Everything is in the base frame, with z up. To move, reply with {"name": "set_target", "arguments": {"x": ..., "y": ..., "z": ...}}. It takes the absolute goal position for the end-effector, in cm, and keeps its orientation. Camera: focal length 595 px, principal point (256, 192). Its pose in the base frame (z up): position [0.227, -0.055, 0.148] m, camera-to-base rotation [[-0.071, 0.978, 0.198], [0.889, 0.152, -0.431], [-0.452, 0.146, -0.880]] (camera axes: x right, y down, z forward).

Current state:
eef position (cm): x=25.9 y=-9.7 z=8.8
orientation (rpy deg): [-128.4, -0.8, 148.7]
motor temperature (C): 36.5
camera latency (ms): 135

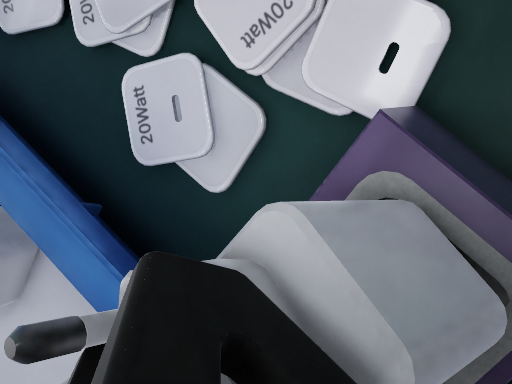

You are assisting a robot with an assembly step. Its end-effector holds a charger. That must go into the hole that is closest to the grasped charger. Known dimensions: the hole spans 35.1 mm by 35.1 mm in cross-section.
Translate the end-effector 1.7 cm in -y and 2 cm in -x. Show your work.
Now at x=25.9 y=-9.7 z=8.8
Move by x=-2.0 y=-1.7 z=0.0
x: 25.9 - 2.0 = 23.9
y: -9.7 - 1.7 = -11.4
z: 8.8 + 0.0 = 8.8
Answer: {"name": "set_target", "arguments": {"x": 23.9, "y": -11.4, "z": 8.8}}
